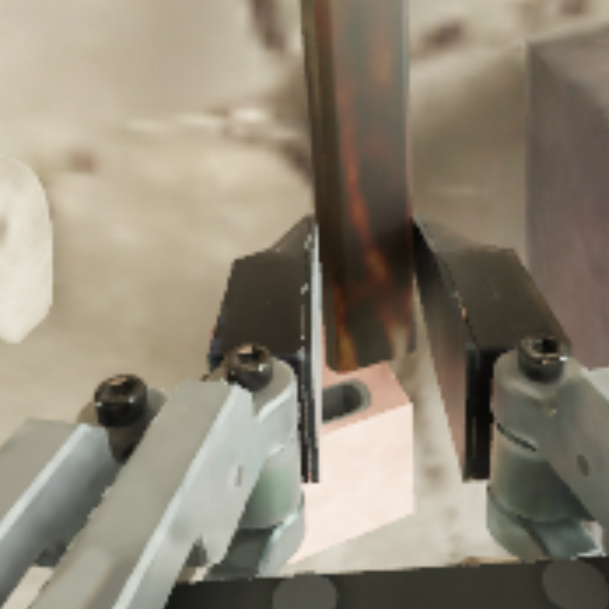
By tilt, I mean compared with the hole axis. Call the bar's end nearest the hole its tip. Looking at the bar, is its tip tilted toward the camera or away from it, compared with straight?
toward
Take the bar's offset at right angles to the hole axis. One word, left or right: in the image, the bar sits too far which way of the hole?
right
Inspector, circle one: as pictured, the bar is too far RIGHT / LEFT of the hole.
Right
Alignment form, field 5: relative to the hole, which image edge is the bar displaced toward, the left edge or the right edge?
Right edge
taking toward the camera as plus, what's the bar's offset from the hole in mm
+5.6 mm
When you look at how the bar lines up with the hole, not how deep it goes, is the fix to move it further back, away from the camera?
Yes
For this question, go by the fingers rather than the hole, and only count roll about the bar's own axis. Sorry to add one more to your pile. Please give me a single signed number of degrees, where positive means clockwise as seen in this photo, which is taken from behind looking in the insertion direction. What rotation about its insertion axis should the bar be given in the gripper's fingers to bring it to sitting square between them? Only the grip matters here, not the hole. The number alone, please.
25
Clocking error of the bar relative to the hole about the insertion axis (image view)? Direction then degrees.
CCW 6 deg
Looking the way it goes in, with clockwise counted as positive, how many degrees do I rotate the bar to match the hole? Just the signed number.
+6
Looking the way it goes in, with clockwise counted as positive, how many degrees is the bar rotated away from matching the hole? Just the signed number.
-6
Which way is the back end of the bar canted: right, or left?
It's canted right.
